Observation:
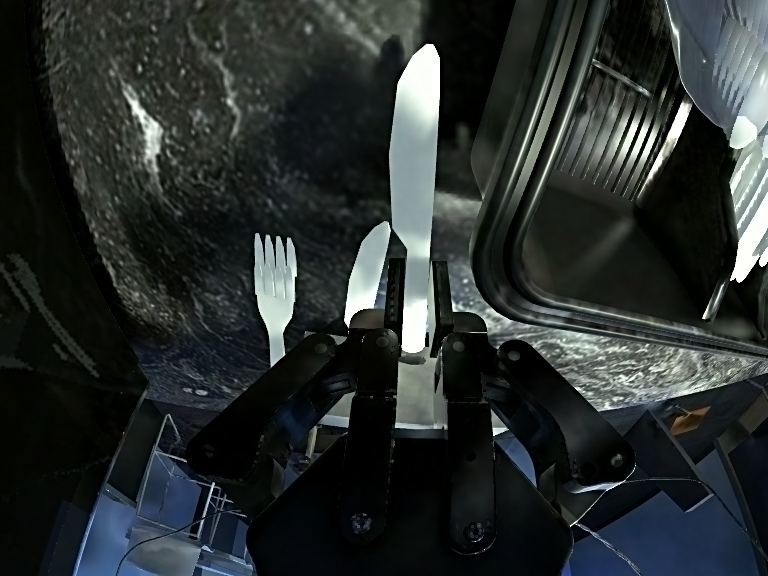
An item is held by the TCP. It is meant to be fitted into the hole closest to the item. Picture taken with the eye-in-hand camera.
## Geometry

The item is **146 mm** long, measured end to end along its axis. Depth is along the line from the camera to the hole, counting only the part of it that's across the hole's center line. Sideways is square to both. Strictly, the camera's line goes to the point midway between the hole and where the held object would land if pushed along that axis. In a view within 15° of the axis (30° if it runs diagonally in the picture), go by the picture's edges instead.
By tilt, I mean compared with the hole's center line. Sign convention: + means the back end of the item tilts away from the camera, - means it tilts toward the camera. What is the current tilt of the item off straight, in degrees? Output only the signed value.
+7.1
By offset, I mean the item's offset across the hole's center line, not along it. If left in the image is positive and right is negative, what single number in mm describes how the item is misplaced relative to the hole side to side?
+1.7 mm
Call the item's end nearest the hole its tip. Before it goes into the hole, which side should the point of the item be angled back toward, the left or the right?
It should be angled back toward the left.
